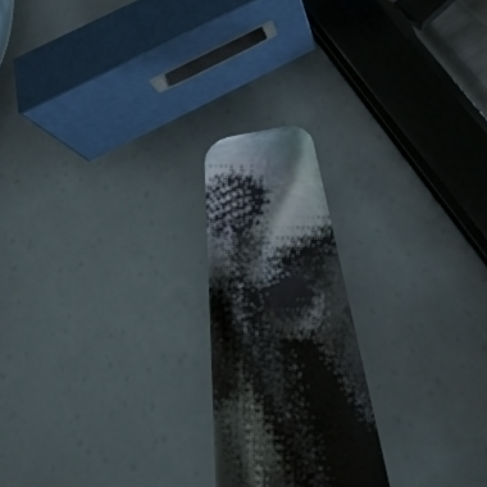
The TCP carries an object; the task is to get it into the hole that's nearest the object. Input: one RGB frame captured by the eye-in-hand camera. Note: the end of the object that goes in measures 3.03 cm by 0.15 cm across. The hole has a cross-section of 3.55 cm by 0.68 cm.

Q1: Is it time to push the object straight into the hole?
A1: Not yet. Tilt the object's back end 14° right and 3° away from the camera, pivoting on its leading end. Roll it 8° counterclockwise, as seen from its back end. Shift the object 2.1 mm left. Then guide it straight in.
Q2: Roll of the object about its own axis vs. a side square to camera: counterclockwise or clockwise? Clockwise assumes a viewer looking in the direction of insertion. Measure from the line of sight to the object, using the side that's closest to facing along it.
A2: counterclockwise
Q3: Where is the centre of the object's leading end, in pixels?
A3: (256, 132)
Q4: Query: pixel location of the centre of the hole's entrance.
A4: (215, 57)
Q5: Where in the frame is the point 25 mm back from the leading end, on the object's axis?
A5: (267, 215)
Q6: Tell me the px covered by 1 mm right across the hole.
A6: 3.2
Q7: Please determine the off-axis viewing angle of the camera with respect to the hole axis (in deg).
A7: 48°
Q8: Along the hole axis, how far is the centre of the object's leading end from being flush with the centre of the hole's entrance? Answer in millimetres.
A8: 32.1 mm
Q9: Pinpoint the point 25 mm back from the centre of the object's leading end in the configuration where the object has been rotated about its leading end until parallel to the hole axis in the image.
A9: (291, 209)
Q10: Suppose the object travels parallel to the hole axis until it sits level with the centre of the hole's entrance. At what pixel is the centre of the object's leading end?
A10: (221, 54)
